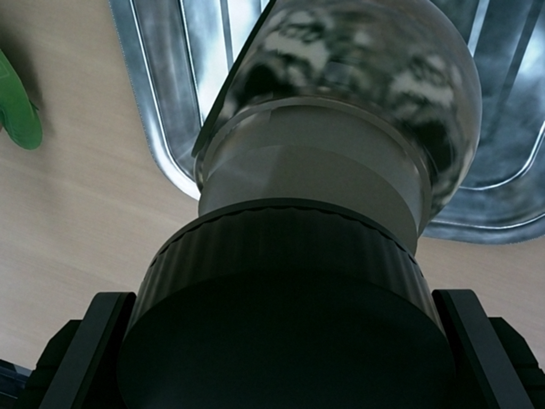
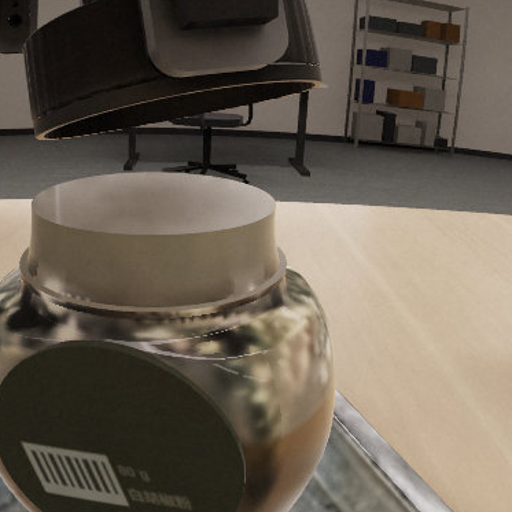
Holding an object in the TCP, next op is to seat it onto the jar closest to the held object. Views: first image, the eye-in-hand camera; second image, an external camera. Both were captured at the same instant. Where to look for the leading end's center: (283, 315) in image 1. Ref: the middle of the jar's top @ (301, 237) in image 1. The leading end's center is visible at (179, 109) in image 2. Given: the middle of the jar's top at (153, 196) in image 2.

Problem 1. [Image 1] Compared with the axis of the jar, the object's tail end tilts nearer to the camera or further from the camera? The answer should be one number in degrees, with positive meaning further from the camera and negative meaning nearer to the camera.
-11.3
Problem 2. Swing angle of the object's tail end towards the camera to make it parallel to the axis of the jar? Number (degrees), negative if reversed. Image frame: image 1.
-11.3
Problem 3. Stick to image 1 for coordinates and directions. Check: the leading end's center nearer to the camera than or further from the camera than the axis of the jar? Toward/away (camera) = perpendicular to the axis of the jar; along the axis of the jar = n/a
further
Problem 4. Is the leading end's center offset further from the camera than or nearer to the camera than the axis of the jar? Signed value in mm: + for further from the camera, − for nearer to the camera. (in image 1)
5
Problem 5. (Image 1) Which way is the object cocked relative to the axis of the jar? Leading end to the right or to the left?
left
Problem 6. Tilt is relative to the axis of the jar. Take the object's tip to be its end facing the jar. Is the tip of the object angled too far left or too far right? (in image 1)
Too far left
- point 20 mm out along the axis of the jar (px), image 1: (284, 303)
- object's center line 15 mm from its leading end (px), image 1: (283, 373)
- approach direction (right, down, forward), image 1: [0.24, -0.66, 0.72]
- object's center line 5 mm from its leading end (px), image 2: (175, 87)
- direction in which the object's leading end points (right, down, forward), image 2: [0.18, 0.95, 0.25]
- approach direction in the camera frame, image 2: [-0.05, 0.92, 0.39]
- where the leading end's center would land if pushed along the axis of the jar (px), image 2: (177, 195)
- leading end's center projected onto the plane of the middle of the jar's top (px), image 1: (299, 251)
